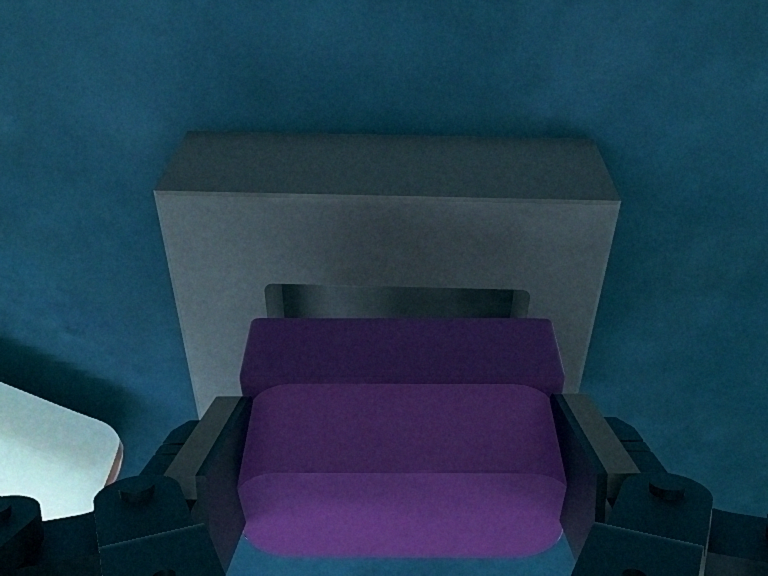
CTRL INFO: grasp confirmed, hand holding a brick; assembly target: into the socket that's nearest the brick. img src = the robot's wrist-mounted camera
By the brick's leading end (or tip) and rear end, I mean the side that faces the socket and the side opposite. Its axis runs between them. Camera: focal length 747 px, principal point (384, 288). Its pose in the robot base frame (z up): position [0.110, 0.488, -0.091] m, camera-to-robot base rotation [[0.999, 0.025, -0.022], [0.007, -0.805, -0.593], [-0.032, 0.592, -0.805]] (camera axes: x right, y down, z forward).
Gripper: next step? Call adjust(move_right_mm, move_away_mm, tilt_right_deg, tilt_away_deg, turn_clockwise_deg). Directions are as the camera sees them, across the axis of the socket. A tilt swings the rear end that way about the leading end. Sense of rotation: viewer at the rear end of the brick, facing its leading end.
adjust(-1.4, 13.9, -1, -4, 1)

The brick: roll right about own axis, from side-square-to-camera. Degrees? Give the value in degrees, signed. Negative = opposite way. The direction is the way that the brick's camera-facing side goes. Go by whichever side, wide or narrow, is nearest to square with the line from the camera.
1

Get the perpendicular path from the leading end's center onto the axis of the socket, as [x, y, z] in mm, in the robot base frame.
[-1.4, -13.9, 0.0]

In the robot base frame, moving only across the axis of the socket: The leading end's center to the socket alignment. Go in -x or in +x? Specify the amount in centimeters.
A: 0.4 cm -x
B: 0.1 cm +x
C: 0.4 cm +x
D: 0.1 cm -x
D

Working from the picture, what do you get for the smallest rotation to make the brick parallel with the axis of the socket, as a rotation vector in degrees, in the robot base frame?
[-4, -1, 0]
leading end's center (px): (400, 369)
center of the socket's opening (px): (395, 339)
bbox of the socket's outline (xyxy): [263, 283, 531, 390]
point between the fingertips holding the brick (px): (401, 443)
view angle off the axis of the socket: 40°
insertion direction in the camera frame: [0.03, -0.59, 0.80]
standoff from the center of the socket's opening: 2.7 cm
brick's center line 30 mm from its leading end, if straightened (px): (398, 472)
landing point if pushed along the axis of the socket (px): (402, 298)
